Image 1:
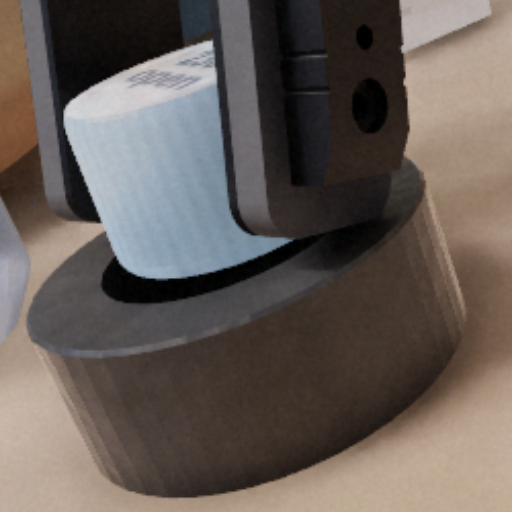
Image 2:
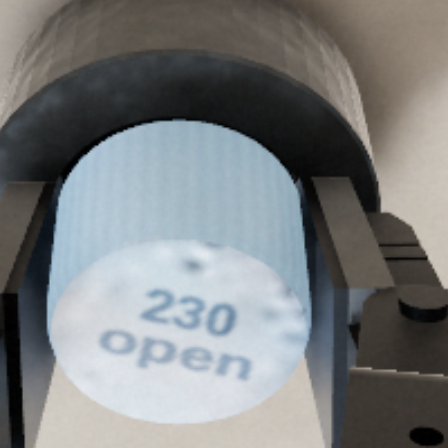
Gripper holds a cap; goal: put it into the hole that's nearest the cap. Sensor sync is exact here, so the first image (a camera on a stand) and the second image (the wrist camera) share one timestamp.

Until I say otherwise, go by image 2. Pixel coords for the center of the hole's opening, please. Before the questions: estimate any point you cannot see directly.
(177, 222)
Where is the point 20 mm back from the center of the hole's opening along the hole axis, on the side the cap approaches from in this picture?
(174, 328)
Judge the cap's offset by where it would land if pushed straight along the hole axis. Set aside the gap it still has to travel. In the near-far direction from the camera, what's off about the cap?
It's too near the camera.
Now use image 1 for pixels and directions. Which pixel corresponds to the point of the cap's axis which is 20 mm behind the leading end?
(186, 85)
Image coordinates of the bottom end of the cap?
(238, 217)
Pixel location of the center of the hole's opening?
(228, 232)
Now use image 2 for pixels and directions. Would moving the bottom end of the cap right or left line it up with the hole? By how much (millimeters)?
Left, 0.2 mm
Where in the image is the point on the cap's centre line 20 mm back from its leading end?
(178, 323)
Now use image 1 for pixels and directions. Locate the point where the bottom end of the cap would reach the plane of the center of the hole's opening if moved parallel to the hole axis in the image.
(241, 224)
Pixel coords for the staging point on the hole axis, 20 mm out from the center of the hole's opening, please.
(175, 101)
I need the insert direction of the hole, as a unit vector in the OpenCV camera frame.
[0.27, 0.90, 0.35]
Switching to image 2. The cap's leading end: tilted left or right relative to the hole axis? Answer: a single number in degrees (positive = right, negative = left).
-0.6
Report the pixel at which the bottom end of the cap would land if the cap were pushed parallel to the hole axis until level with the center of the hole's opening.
(179, 210)
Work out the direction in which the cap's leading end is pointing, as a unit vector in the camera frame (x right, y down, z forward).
[0.00, -0.50, 0.87]
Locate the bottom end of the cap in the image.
(179, 216)
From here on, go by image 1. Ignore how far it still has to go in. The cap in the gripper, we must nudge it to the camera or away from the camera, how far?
To the camera, 1.1 mm.
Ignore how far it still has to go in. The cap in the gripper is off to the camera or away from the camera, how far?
Away from the camera, 1.1 mm.
